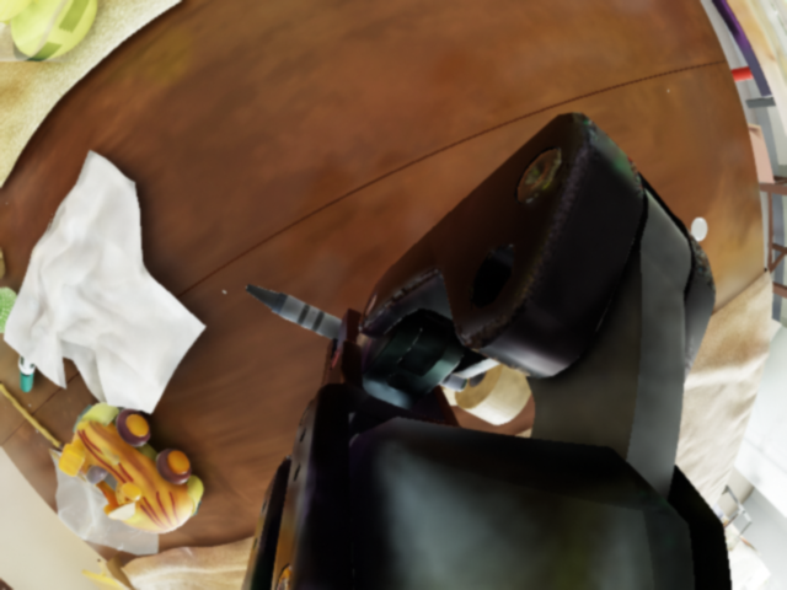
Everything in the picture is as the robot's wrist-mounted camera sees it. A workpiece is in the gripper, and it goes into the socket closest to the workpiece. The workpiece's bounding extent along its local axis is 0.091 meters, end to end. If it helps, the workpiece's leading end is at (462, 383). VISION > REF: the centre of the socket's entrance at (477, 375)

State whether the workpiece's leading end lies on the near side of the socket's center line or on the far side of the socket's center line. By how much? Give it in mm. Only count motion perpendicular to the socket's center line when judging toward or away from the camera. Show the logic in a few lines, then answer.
Leading end at (462, 383), socket at (477, 375)
Gap along the axis ≈ 10.4 mm
Pushed straight in, it lands at (481, 393)
Its miss has a component of 12.4 px to the near side
Scale that way ≈ 1.21 px/mm
Offset = 12.4 / 1.21 = 10.2 mm
=> near side, 10.2 mm
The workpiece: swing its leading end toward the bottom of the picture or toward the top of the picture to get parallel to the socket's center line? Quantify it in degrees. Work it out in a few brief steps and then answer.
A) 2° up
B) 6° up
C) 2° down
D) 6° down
Leading end at (462, 383)
50 mm back along its center line: (350, 336)
If it were straight, that would be at (357, 322)
The difference has a component of 14.5 px toward the bottom of the picture
At about 2.75 px/mm, that's 14.5 / 2.75 = 5.3 mm
Its rear end leans asin(5.3 / 50) = 6° that way, so its leading end points toward the top of the picture
=> D
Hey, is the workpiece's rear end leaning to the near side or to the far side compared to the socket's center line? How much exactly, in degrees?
near side, 1°
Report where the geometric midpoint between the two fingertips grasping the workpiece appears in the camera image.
(364, 338)
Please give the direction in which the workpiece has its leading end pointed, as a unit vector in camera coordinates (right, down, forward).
[0.87, 0.43, 0.24]
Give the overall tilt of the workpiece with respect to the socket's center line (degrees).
6°
